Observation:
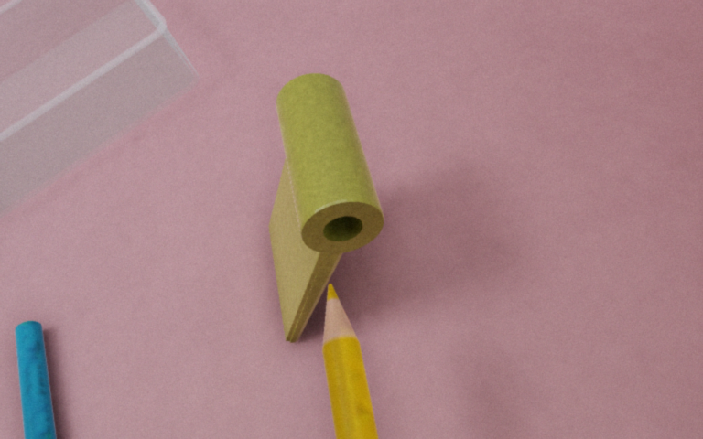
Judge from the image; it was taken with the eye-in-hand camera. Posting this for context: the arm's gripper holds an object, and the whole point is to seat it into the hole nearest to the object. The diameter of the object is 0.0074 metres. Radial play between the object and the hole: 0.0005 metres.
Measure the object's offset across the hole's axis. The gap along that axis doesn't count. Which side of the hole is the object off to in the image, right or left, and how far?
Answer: Left, 5.2 mm
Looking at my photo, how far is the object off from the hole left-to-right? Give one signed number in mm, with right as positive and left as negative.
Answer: -5.2 mm
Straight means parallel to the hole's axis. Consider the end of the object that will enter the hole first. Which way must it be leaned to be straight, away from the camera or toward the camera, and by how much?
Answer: Away from the camera, 4°
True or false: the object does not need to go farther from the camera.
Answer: True
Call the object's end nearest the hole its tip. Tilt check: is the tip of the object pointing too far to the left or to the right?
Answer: right
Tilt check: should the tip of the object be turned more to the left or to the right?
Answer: left
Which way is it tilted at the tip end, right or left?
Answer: right
